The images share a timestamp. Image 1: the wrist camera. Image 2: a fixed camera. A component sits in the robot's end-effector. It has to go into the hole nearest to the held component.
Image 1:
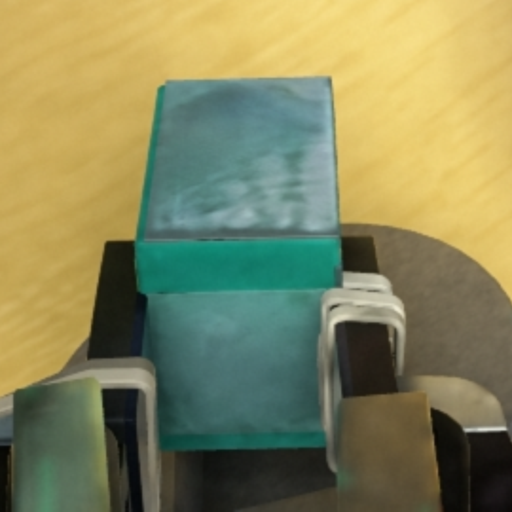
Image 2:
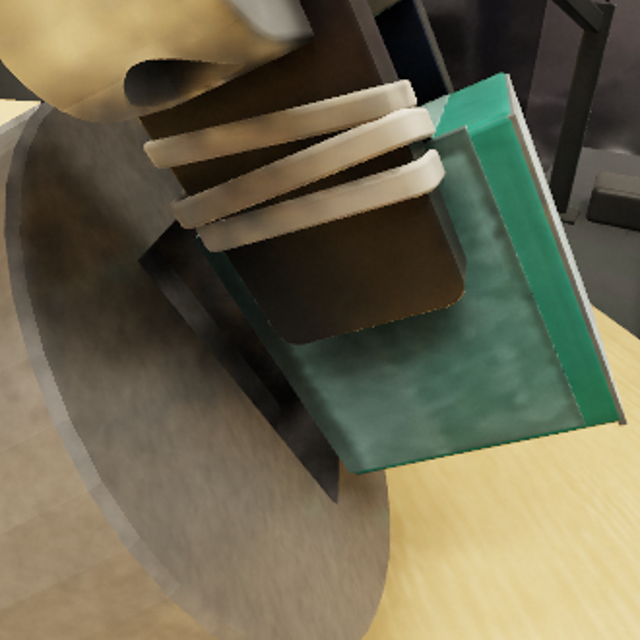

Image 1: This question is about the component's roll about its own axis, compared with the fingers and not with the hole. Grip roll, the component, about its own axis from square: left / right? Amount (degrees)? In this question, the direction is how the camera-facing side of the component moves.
1.4° left

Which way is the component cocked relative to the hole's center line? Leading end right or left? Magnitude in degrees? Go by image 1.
15.0° left

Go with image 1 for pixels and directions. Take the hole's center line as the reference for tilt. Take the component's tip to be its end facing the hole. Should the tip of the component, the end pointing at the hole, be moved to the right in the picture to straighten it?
Yes

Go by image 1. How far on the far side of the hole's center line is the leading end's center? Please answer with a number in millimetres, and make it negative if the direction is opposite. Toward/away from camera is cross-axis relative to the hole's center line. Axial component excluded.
0.1

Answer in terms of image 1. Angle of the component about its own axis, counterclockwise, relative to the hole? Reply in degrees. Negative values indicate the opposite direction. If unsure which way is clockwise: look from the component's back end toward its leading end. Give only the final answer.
-2.3

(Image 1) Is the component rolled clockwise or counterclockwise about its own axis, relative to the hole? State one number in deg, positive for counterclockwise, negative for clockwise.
-2.3
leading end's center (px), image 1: (253, 357)
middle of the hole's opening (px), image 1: (267, 393)
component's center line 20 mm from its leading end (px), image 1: (247, 252)
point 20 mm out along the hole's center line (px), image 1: (227, 300)
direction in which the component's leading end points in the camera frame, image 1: [0.03, 0.84, 0.54]
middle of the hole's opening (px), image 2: (268, 335)
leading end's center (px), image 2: (313, 314)
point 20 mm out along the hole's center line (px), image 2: (387, 276)
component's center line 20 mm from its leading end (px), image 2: (438, 273)
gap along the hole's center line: 7.7 mm
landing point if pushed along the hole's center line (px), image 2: (268, 337)
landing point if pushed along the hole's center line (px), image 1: (268, 393)

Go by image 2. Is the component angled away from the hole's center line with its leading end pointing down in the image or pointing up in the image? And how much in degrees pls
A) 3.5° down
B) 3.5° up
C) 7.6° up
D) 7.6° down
C

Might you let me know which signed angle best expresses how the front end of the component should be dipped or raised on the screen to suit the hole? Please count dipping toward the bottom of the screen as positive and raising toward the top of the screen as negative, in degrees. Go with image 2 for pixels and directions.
+7.6°
